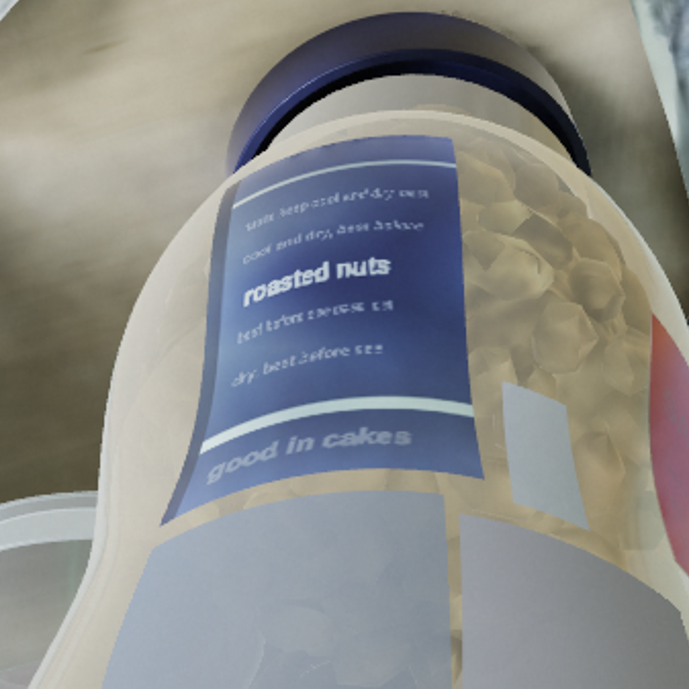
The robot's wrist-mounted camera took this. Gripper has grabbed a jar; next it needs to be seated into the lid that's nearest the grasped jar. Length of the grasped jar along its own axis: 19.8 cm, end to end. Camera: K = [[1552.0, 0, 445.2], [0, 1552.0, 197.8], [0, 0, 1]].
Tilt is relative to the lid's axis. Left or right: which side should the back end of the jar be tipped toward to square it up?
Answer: Right
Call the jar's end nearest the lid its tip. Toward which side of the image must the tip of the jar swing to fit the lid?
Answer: Left
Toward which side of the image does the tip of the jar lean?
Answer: Right
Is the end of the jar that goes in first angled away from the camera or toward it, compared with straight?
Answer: away
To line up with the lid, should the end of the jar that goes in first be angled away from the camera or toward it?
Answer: toward
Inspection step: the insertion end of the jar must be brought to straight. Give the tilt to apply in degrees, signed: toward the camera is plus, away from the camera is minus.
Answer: 7°
